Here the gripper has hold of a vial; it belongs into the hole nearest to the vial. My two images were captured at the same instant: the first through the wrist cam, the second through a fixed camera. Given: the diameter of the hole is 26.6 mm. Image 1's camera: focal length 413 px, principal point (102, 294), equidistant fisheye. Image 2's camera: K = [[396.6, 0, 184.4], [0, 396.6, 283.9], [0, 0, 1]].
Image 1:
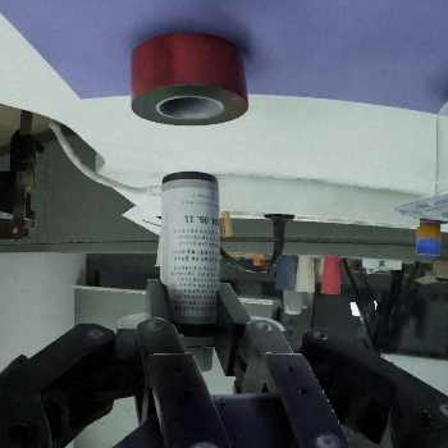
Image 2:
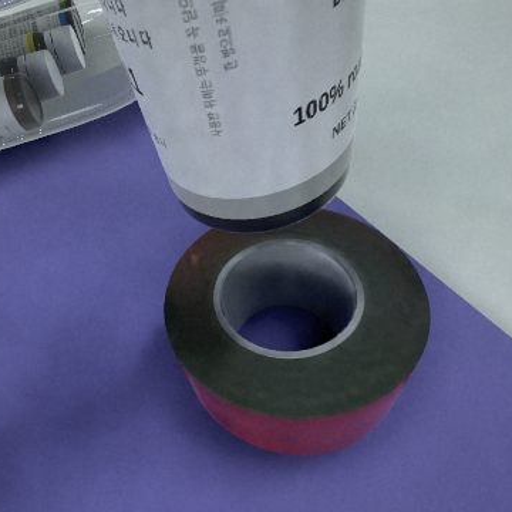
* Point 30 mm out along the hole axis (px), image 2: (287, 174)
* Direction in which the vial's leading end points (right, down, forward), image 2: [0.27, 0.55, 0.79]
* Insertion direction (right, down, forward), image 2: [0.19, 0.59, 0.79]
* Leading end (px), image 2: (258, 173)
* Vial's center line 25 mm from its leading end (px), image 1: (190, 237)
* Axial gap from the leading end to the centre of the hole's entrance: 33 mm
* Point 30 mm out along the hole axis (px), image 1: (191, 174)
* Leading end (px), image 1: (190, 178)

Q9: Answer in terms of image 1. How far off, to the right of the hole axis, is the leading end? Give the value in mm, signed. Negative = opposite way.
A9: 0

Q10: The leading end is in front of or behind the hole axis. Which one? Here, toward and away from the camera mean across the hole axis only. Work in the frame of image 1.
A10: In front

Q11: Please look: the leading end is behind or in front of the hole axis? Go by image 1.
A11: In front
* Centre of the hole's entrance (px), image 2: (285, 291)
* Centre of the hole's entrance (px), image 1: (190, 108)
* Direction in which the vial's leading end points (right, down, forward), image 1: [0.03, -1.00, -0.01]

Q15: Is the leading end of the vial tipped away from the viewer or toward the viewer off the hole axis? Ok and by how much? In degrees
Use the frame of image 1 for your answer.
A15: Away, 5 deg

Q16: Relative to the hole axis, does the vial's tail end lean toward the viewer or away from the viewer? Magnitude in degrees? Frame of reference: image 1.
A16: Toward, 5 deg
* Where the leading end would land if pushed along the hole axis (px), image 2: (265, 303)
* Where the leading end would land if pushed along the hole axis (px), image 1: (188, 104)
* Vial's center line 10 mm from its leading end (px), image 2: (248, 108)

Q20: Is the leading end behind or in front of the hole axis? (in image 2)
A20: In front

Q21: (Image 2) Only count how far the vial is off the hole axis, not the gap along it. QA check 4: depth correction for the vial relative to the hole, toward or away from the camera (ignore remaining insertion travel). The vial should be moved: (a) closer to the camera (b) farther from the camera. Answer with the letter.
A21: b
